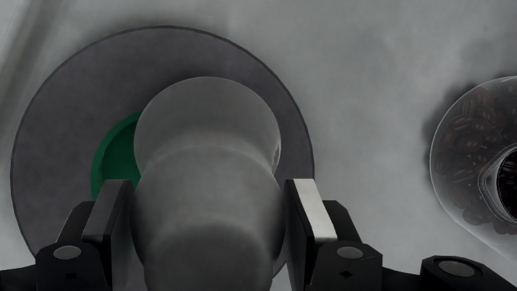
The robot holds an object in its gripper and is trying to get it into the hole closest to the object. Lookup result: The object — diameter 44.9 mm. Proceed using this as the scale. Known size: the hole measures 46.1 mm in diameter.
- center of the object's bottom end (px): (206, 145)
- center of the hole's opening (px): (163, 180)
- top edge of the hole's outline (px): (163, 114)
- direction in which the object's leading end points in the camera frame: [0.04, -0.41, 0.91]

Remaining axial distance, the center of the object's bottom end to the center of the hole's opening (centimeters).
Unclear from nearly end-on: probably 1 to 3.4 cm. A side view would settle it.
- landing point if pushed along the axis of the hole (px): (199, 135)
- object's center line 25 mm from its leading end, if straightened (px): (215, 157)

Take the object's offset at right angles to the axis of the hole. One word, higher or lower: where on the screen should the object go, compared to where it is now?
lower

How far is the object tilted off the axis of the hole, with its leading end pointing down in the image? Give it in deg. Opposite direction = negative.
-17

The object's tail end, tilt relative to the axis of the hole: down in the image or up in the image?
down

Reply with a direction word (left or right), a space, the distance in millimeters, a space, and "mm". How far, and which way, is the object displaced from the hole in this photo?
right 12 mm

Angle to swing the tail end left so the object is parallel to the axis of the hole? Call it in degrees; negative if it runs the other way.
-5

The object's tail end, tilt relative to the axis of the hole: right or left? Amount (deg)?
5° left
